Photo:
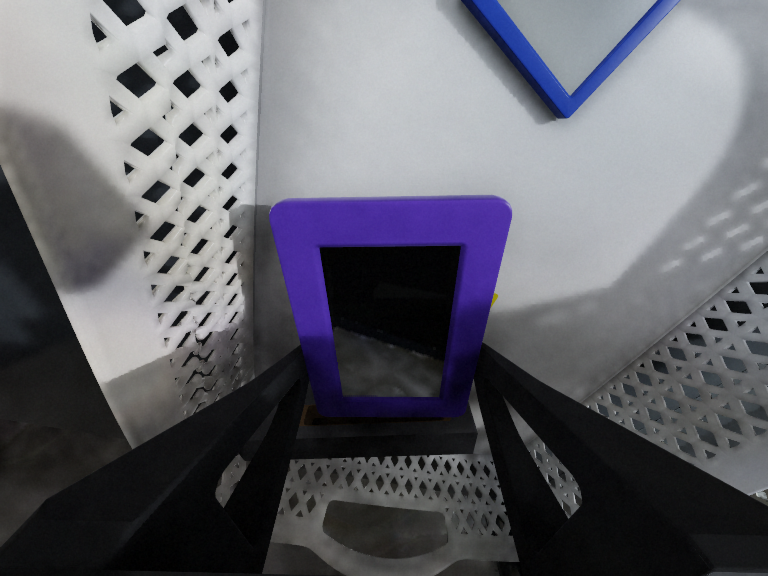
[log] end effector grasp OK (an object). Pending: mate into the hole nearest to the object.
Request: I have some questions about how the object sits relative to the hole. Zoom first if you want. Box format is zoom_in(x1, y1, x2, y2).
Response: zoom_in(200, 170, 580, 550)
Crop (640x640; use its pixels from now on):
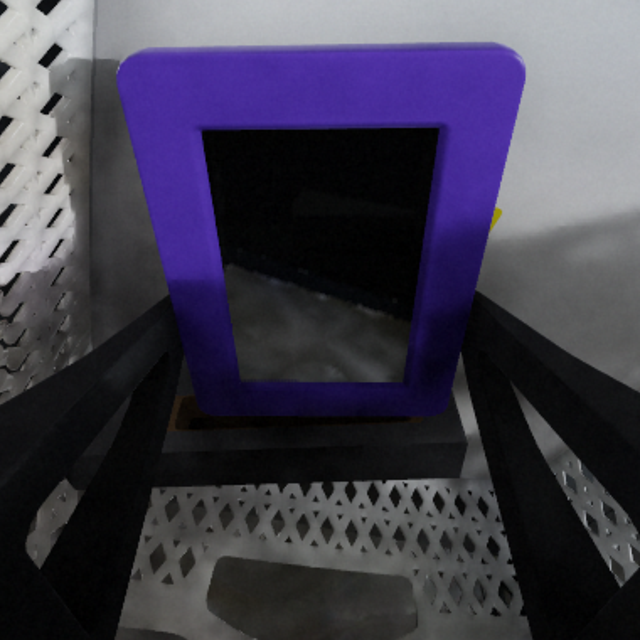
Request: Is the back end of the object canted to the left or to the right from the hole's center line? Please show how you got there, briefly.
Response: Leading end at (321,407)
50 mm back along its center line: (320,283)
If it were straight, that would be at (309,290)
The difference has a component of 12.7 px to the right
At about 4.1 px/mm, that's 12.7 / 4.1 = 3.1 mm
Its back end leans asin(3.1 / 50) = 4° that way, so its leading end points to the left
Answer: right
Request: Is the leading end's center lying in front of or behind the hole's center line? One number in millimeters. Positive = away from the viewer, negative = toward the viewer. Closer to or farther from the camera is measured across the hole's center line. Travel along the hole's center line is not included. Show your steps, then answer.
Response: Leading end at (321,407), hole at (292,408)
Gap along the axis ≈ 12.4 mm
Pushed straight in, it lands at (323,428)
Its miss has a component of 25.9 px toward the viewer
Scale that way ≈ 2.96 px/mm
Offset = 25.9 / 2.96 = 8.8 mm
Answer: -8.8
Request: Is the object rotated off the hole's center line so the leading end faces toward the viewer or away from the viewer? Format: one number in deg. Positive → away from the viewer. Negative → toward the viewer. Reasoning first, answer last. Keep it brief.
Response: Leading end at (321,407)
50 mm back along its center line: (320,283)
If it were straight, that would be at (309,290)
The difference has a component of 5.3 px away from the viewer
At about 2.96 px/mm, that's 5.3 / 2.96 = 1.8 mm
Its back end leans asin(1.8 / 50) = 2° that way, so its leading end points toward the viewer
Answer: -2
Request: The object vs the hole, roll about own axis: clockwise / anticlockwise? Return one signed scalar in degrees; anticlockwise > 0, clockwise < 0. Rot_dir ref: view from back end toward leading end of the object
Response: -1
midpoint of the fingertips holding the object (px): (321,310)
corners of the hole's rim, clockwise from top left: (182,396), (406,387), (413,421), (173,430)
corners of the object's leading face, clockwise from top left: (209,396), (434,396), (440,418), (204,418)
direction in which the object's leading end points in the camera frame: [0.02, 0.86, 0.51]
